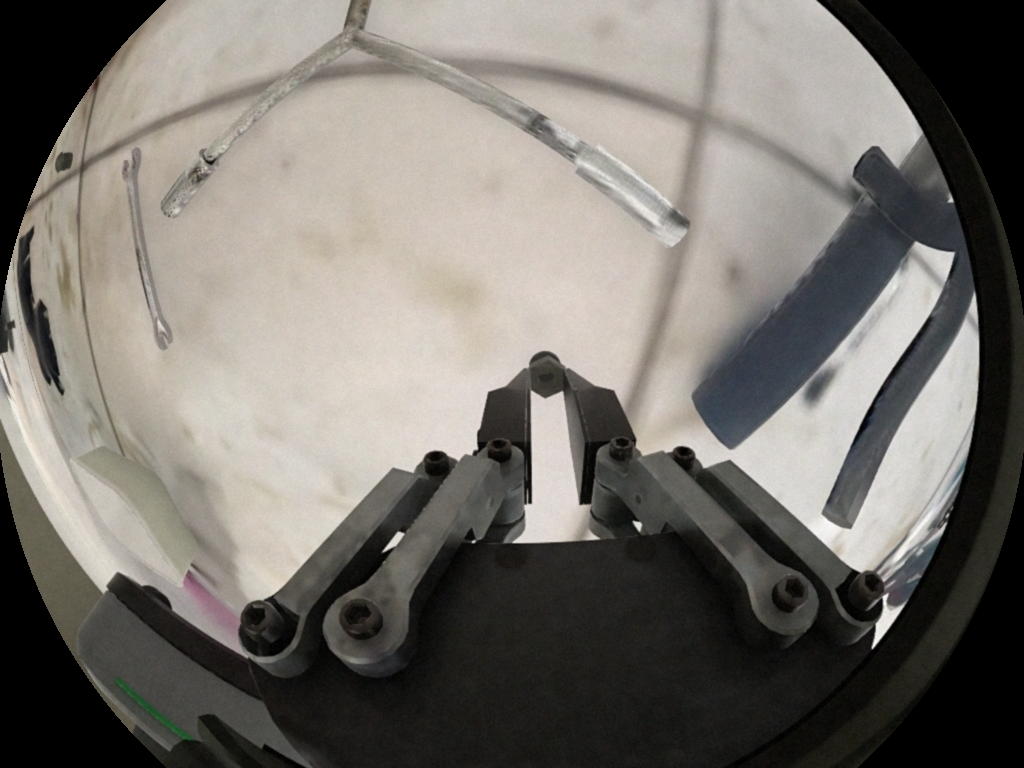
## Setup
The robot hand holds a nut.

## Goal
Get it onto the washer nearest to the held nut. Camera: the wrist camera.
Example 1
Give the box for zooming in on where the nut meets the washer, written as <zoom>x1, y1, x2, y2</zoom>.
<zoom>500, 320, 600, 420</zoom>
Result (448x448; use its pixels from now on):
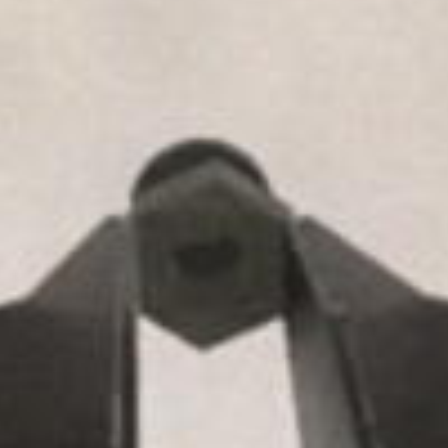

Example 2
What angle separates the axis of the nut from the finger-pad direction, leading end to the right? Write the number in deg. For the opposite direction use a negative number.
-0.1

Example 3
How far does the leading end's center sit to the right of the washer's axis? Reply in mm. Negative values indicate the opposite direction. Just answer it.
0.2

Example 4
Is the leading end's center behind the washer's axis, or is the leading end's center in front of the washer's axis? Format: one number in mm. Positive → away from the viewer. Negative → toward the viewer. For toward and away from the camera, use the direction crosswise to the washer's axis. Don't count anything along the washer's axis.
1.5

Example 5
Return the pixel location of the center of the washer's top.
[202, 217]

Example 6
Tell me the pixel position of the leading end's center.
[207, 241]

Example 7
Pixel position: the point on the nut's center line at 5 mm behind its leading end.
[210, 264]

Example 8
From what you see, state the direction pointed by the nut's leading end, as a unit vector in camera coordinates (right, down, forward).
[0.04, -0.43, 0.90]

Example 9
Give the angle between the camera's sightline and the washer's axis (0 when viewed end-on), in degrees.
21.4 degrees

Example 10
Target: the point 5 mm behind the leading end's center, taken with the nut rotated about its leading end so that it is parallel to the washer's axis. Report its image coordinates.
[209, 263]

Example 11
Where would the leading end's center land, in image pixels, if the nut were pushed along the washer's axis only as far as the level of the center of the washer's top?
[206, 233]

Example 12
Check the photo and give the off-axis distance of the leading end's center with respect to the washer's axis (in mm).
1.5 mm
